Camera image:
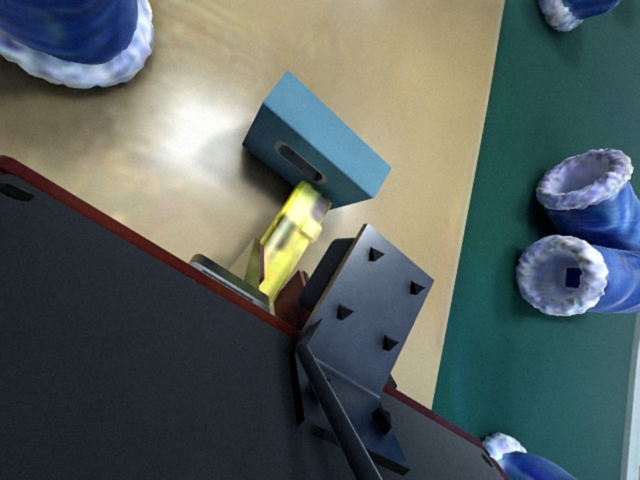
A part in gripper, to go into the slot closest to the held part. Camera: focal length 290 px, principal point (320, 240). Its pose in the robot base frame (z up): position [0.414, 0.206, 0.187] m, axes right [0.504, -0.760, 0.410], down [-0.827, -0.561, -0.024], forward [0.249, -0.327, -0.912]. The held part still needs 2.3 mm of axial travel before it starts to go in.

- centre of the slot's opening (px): (300, 164)
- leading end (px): (316, 191)
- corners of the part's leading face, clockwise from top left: (299, 181), (304, 178), (333, 202), (327, 204)
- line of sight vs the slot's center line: 65 degrees
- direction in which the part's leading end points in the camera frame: [0.49, -0.83, 0.25]
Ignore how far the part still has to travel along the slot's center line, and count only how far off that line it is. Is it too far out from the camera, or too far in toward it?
Too far out from the camera, 14.9 mm.
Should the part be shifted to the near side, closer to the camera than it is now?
Yes
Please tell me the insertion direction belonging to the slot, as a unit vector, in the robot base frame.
[1.00, 0.00, 0.00]
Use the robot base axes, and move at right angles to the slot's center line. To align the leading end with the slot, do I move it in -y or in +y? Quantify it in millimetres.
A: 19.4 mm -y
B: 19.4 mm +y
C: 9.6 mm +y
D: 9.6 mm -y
B
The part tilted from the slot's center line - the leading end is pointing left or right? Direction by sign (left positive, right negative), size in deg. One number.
+1
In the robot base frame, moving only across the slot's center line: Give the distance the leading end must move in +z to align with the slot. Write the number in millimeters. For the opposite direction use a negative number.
+11.4
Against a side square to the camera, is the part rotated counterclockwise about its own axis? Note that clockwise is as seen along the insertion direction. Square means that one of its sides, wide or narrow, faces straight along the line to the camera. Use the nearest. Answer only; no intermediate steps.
no
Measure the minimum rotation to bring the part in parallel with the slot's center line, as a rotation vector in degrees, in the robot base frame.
[0, 0, -1]
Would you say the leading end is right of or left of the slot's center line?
right
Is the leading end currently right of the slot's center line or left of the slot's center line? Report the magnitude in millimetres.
right, 16.8 mm
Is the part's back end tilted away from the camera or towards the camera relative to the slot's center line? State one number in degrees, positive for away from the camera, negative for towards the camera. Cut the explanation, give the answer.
0
